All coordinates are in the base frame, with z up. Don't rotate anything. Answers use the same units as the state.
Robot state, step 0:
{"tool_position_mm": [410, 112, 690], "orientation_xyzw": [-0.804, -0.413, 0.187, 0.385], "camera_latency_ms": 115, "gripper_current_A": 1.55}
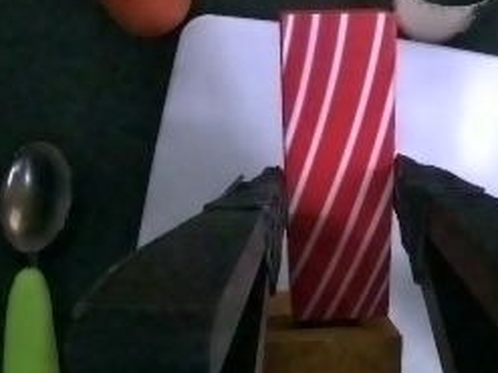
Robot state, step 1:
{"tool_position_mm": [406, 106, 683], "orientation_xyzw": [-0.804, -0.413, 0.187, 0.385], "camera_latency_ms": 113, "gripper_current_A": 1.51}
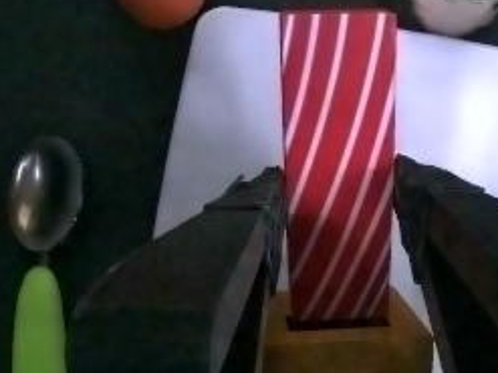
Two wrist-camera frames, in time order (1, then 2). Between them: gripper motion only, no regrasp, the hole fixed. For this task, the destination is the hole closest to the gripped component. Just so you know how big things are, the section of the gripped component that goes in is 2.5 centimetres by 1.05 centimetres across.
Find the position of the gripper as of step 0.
[410, 112, 690]
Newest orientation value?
[-0.804, -0.413, 0.187, 0.385]
